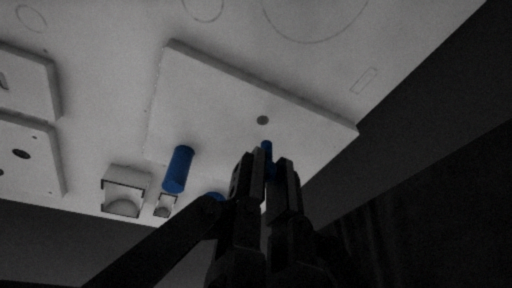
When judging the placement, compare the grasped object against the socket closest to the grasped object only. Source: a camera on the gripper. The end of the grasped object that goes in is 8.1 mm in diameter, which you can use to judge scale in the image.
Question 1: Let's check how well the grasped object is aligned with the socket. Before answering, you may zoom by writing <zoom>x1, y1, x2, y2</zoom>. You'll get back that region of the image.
<zoom>230, 90, 330, 190</zoom>
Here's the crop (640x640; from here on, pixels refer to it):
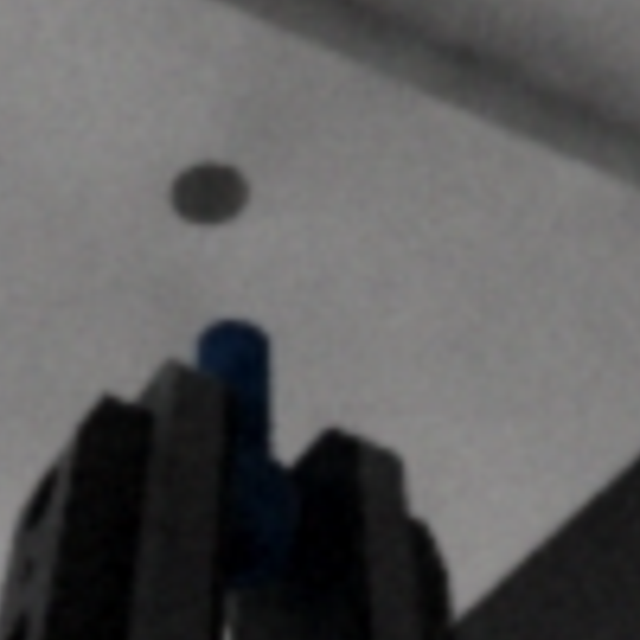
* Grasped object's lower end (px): (233, 343)
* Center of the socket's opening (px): (209, 195)
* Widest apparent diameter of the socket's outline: 78 px
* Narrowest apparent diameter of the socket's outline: 61 px
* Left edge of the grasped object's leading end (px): (195, 344)
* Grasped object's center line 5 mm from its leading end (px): (233, 376)
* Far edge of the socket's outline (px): (211, 226)
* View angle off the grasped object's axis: 44 deg
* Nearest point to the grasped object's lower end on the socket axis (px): (214, 301)

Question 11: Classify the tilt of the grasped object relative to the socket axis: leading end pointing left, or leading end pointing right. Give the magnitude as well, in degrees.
Can't tell exactly from this view: somewhere between 4 deg left and 26 deg right. I'd look again from closer, or from another side.

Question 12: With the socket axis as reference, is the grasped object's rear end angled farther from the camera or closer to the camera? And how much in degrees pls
Unclear from this view: probably between 18 deg closer and 17 deg farther. I'd look again from closer, or from another side.

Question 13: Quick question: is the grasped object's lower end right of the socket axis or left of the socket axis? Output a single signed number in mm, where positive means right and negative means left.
2

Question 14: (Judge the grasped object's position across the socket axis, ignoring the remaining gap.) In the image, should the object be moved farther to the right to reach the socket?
No

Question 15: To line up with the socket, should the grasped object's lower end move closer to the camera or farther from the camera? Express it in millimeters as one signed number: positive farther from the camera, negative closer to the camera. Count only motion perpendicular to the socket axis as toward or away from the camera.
-6
